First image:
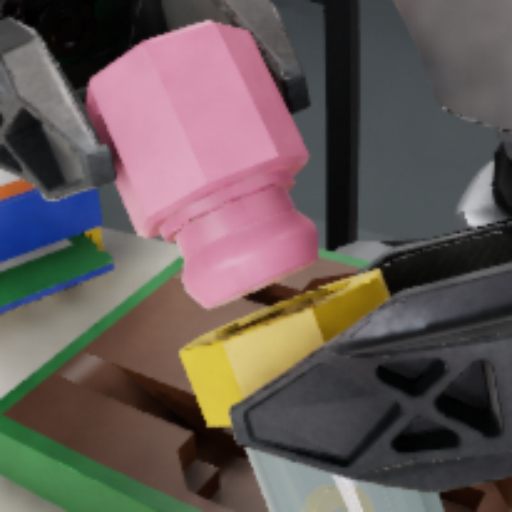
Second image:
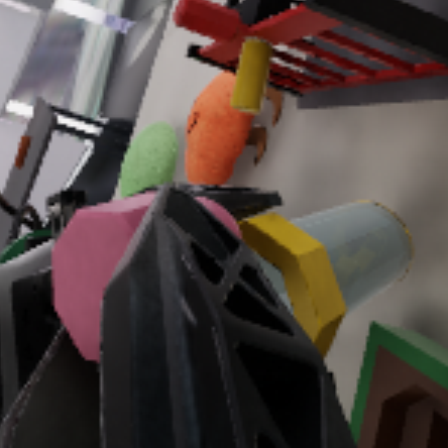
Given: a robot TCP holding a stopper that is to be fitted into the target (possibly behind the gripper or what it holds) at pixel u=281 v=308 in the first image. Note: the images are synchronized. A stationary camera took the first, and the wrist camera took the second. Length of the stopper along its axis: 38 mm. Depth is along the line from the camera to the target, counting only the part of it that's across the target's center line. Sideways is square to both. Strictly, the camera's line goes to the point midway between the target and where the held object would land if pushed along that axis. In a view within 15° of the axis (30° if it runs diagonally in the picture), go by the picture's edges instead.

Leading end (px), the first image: (262, 285)
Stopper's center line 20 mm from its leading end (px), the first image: (209, 166)
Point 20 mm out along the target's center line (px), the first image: (238, 198)
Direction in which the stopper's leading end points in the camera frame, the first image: [0.39, 0.91, -0.12]
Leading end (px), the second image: (209, 240)
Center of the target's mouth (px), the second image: (244, 301)
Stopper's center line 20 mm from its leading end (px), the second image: (158, 262)
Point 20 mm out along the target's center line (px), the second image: (192, 325)
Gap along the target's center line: 5.5 mm
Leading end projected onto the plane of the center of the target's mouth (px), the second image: (222, 237)
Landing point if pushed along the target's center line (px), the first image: (275, 319)
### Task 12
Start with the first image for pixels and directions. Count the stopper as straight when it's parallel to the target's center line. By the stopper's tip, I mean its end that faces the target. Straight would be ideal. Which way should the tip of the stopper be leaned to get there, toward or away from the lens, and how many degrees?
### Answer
Away from the lens, 5°
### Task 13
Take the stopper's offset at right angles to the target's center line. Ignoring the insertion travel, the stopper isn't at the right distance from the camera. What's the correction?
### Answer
Move it farther from the camera.
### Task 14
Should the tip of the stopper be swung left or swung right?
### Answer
It should be swung left.
